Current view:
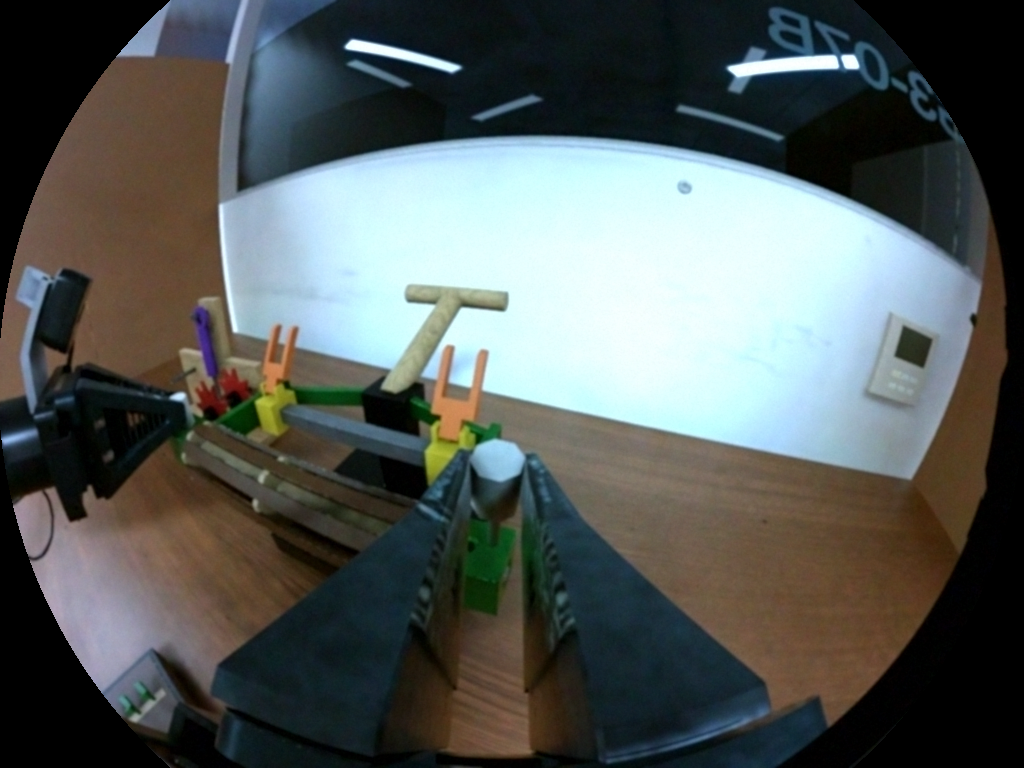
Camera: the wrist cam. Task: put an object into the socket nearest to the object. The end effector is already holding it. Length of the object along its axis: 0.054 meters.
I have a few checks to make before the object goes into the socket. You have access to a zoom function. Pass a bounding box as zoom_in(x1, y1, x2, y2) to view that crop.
zoom_in(430, 470, 530, 570)
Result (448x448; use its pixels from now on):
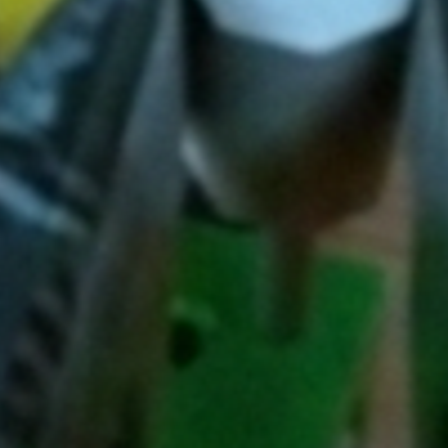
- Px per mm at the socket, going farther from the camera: 8.7
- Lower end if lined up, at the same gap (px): [175, 317]
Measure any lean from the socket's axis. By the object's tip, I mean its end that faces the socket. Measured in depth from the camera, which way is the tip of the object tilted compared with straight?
Away from the camera
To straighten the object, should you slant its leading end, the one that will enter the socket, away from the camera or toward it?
toward
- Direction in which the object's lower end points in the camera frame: [-0.06, 0.79, 0.62]
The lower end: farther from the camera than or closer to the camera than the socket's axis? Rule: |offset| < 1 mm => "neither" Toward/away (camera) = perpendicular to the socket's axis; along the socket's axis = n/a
Closer
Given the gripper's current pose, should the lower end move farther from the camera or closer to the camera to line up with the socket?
Farther
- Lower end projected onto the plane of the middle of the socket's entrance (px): [281, 360]
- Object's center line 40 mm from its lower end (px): [296, 84]
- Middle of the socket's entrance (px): [175, 335]
